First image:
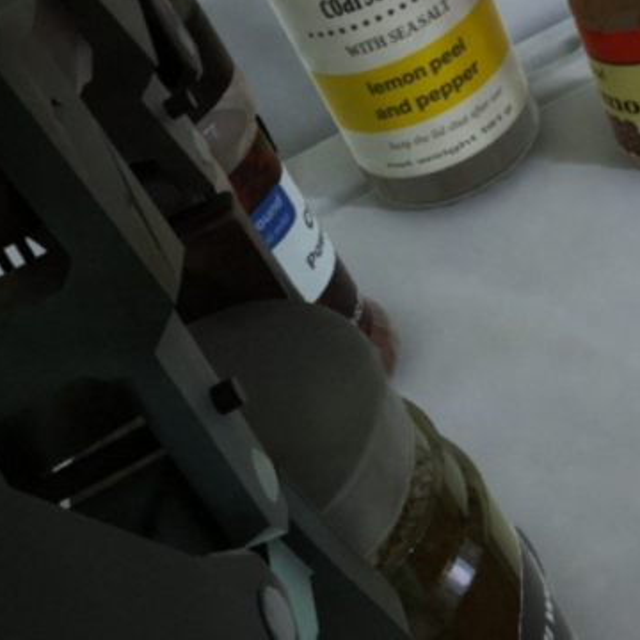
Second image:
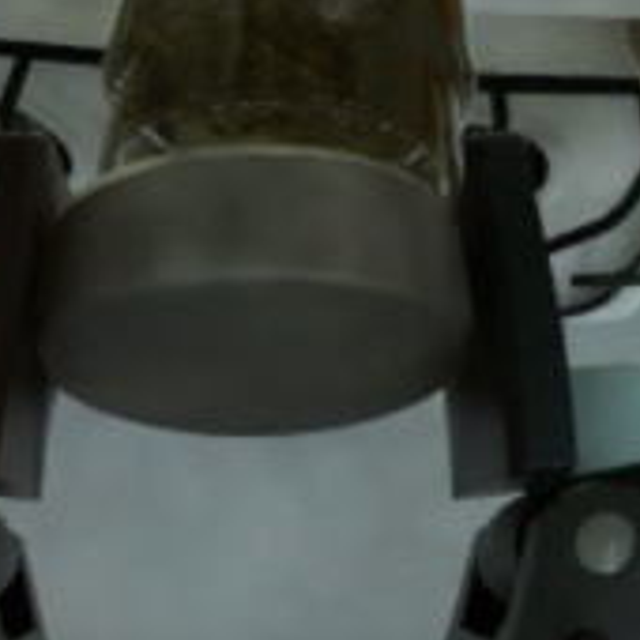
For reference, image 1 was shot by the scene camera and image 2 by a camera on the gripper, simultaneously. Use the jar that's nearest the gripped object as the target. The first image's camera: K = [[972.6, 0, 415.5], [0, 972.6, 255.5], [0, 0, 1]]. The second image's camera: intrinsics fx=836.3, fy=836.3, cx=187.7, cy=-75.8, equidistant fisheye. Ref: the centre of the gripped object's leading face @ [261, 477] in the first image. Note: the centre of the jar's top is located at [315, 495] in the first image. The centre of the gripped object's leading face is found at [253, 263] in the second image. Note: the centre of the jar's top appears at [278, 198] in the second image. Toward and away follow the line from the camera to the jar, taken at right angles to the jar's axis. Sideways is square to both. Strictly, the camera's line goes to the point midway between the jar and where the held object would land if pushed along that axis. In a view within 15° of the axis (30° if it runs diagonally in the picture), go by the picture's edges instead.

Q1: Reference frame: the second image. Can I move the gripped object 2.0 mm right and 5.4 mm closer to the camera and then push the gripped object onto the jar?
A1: No. Swing the gripped object's tail end 6 degrees left and 5 degrees farther from the camera, pivoting on its leading end. Then make that move, and slide it straight on.
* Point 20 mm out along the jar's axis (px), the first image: [247, 408]
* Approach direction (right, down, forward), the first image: [0.38, 0.71, 0.59]
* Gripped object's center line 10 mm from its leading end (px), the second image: [253, 346]
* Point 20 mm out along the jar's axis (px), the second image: [260, 376]
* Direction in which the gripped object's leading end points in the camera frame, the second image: [0.04, -0.62, 0.79]
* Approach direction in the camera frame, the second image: [0.14, -0.68, 0.72]
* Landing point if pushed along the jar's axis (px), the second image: [258, 219]
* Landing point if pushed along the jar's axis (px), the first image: [279, 500]
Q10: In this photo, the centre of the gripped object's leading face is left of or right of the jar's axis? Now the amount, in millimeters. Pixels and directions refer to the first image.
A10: Left, 4.2 mm
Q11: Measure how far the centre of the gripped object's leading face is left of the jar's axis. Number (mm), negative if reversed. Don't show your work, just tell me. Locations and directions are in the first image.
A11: 4.2
